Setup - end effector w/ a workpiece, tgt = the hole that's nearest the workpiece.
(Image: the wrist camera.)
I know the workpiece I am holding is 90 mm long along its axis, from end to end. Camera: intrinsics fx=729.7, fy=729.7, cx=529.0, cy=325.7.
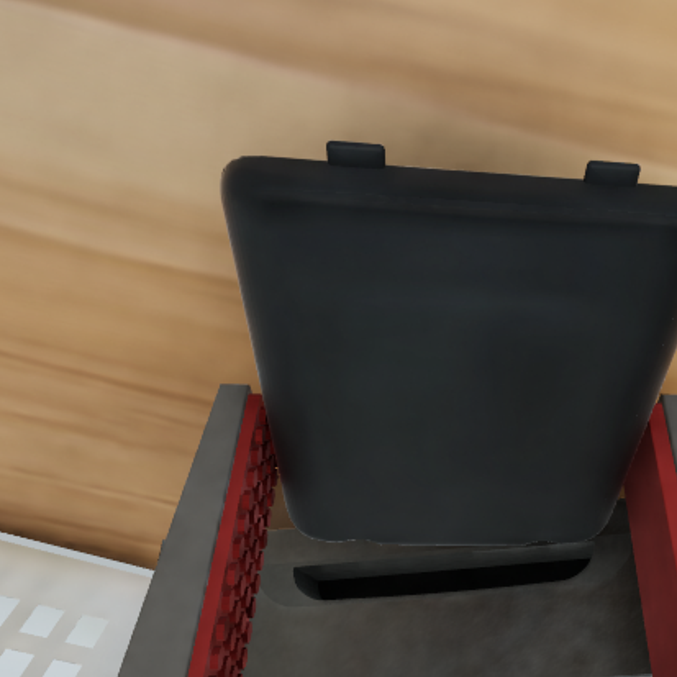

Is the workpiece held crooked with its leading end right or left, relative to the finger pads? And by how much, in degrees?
0 degrees

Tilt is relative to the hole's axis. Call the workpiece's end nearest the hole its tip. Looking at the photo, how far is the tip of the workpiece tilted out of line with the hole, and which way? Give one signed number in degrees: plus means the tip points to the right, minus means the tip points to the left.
-15°

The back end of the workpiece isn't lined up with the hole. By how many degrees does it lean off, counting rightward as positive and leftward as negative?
+15°

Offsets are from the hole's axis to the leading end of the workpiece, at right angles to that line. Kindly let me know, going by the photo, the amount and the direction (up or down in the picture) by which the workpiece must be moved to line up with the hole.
Down, 5.6 mm

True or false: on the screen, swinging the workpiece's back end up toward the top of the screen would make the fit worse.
True

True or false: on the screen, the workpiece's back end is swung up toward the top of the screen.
True

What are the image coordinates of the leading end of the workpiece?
(451, 534)

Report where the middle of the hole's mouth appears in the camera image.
(441, 573)

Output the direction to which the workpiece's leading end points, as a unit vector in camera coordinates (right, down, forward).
[-0.12, 0.70, 0.71]

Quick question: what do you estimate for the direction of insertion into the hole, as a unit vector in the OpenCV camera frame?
[0.13, 0.51, 0.85]

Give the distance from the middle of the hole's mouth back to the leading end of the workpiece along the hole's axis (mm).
9.6 mm

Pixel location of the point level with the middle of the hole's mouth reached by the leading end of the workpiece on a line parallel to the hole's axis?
(461, 546)

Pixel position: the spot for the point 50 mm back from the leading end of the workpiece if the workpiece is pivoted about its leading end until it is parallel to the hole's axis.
(377, 445)

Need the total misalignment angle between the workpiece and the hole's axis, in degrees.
20 degrees

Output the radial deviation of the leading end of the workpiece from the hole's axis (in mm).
7.0 mm
